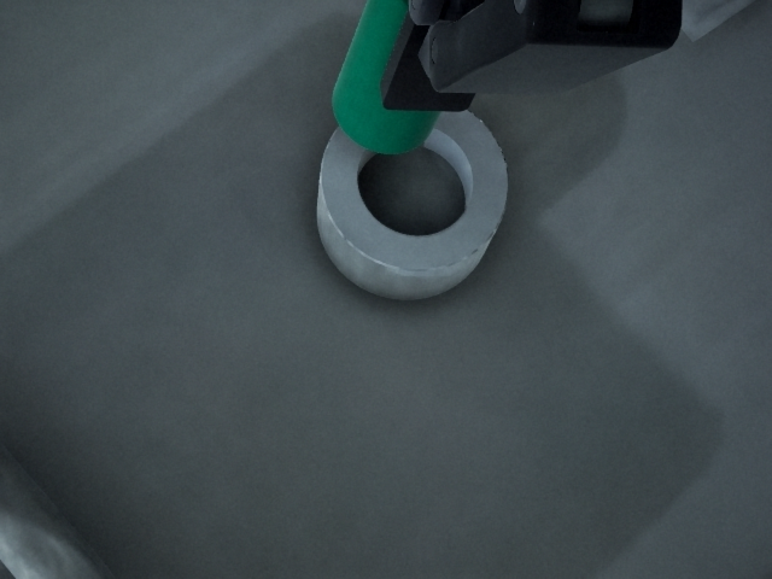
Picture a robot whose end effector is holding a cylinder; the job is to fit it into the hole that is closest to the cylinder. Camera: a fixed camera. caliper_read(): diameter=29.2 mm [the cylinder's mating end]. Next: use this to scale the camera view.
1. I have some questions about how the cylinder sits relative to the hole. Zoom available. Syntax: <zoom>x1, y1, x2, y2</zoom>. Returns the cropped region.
<zoom>210, 0, 580, 370</zoom>
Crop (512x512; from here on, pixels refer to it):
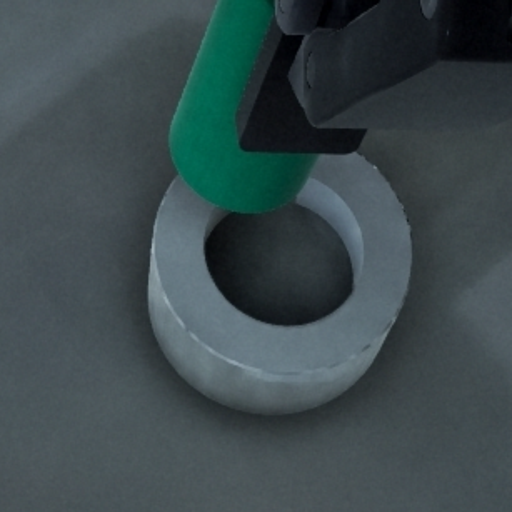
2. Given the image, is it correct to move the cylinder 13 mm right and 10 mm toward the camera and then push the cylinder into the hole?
Not yet. Swing the cylinder's back end 6° left and 11° toward the camera, pivoting on its bottom. Then make that move, and guide it straight in.
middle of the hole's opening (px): (284, 248)
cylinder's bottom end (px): (240, 149)
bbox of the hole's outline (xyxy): [203, 172, 363, 325]
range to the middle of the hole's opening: 37.6 cm
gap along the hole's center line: 21 mm
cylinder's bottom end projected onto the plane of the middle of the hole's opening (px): (232, 190)
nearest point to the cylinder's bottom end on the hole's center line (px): (295, 210)
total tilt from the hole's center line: 13°
